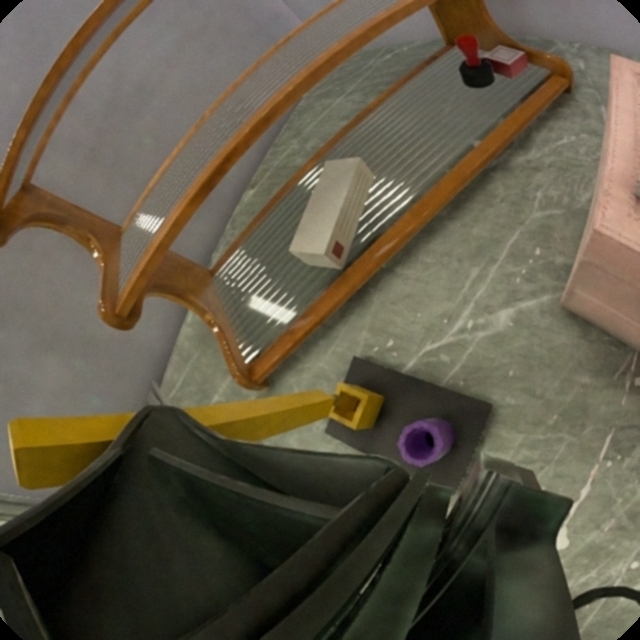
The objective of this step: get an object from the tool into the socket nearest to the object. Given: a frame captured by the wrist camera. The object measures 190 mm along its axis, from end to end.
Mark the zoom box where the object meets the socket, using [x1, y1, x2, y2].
[290, 360, 390, 460]
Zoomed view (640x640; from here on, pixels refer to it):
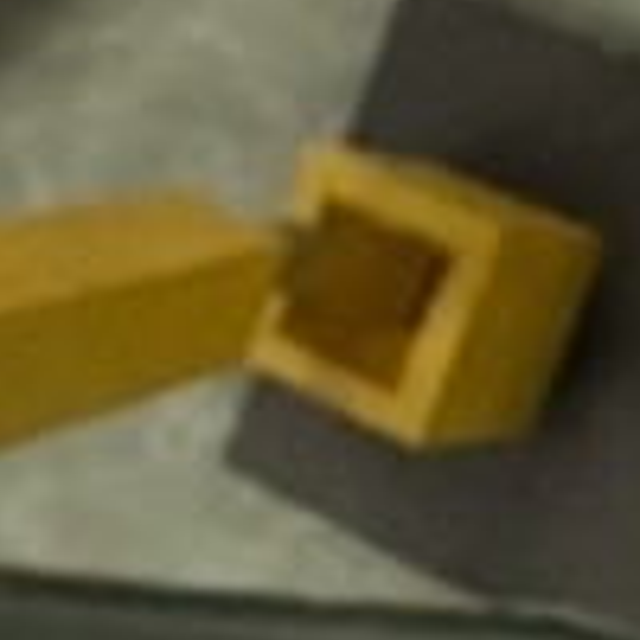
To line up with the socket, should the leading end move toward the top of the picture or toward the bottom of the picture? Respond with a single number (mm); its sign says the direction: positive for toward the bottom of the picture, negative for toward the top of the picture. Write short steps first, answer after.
Leading end at (302, 251), socket at (362, 292)
Gap along the axis ≈ 2.7 mm
Pushed straight in, it lands at (315, 252)
Its miss has a component of 36.6 px toward the top of the picture
Scale that way ≈ 8.93 px/mm
Offset = 36.6 / 8.93 = 4.1 mm
So: 4.1
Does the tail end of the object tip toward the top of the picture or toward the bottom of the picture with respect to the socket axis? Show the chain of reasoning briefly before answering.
Leading end at (302, 251)
50 mm back along its center line: (61, 315)
If it were straight, that would be at (19, 221)
The difference has a component of 89.0 px toward the bottom of the picture
At about 11.16 px/mm, that's 89.0 / 11.16 = 8.0 mm
Its tail end leans asin(8.0 / 50) = 9° that way, so its leading end points toward the top of the picture
So: down
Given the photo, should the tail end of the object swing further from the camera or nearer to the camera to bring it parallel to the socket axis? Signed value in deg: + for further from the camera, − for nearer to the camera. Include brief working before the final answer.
Leading end at (302, 251)
50 mm back along its center line: (61, 315)
If it were straight, that would be at (19, 221)
The difference has a component of 44.4 px nearer to the camera
At about 8.9 px/mm, that's 44.4 / 8.9 = 5.0 mm
Its tail end leans asin(5.0 / 50) = 6° that way, so its leading end points further from the camera
So: 6
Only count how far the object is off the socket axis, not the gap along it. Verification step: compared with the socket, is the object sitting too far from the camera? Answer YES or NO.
YES
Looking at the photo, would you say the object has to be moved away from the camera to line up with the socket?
No
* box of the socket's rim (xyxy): [275, 194, 453, 392]
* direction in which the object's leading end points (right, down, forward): [0.47, 0.12, 0.87]
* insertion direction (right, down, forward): [0.55, 0.27, 0.79]
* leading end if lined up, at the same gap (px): (350, 291)
